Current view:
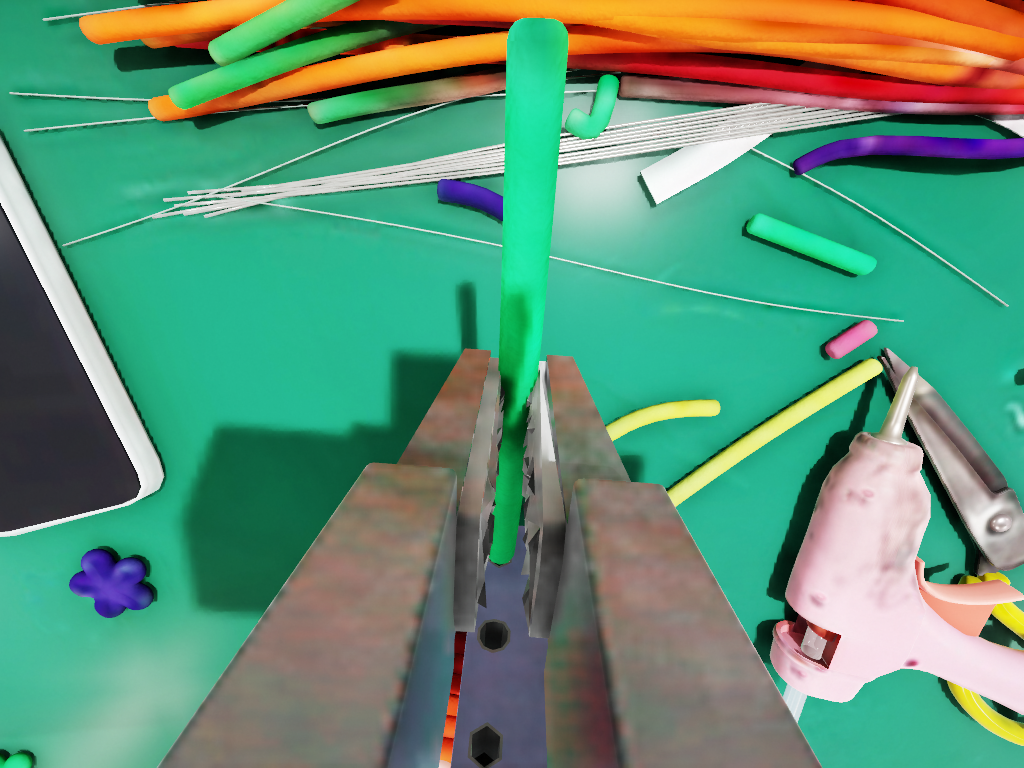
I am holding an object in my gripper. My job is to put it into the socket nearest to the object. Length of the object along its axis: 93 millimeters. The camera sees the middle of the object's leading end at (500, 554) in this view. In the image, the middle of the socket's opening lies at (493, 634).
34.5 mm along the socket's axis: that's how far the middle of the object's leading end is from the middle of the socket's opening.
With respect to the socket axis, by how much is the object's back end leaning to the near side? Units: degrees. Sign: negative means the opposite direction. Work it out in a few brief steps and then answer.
Leading end at (500, 554)
50 mm back along its center line: (513, 373)
If it were straight, that would be at (517, 373)
The difference has a component of 0.6 px to the near side
At about 3.65 px/mm, that's 0.6 / 3.65 = 0.2 mm
Its back end leans asin(0.2 / 50) = 0° that way
So: 0

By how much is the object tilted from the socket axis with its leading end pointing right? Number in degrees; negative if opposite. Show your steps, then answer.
Leading end at (500, 554)
50 mm back along its center line: (513, 373)
If it were straight, that would be at (517, 373)
The difference has a component of 3.4 px left
At about 6.38 px/mm, that's 3.4 / 6.38 = 0.5 mm
Its back end leans asin(0.5 / 50) = 1° that way, so its leading end points right
So: 1

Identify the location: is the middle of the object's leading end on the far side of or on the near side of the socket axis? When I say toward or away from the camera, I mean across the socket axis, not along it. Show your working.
Leading end at (500, 554), socket at (493, 634)
Gap along the axis ≈ 34.5 mm
Pushed straight in, it lands at (493, 626)
Its miss has a component of 8.4 px to the far side
Scale that way ≈ 3.89 px/mm
Offset = 8.4 / 3.89 = 2.2 mm
So: far side

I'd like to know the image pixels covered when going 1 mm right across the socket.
3.7

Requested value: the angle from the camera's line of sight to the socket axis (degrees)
23°

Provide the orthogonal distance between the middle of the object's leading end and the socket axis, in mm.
2.2 mm
